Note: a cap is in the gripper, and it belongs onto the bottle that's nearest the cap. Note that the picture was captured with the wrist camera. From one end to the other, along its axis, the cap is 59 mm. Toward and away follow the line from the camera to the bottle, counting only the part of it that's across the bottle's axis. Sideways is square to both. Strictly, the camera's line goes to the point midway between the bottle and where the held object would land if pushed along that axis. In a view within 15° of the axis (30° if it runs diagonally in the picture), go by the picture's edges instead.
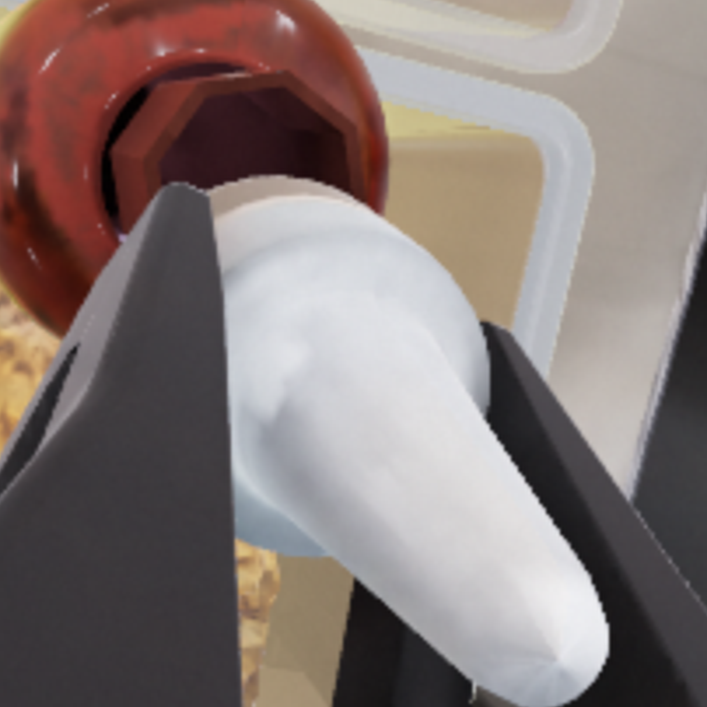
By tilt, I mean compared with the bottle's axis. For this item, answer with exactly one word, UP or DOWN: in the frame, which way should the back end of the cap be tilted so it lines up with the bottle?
UP
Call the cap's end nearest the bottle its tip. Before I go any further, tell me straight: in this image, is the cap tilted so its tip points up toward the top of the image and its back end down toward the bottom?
Yes
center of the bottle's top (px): x=258, y=188
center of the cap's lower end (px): x=267, y=324
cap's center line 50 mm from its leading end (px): x=487, y=579
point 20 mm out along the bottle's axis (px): x=326, y=206
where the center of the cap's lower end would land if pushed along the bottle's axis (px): x=253, y=315
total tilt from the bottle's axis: 7°
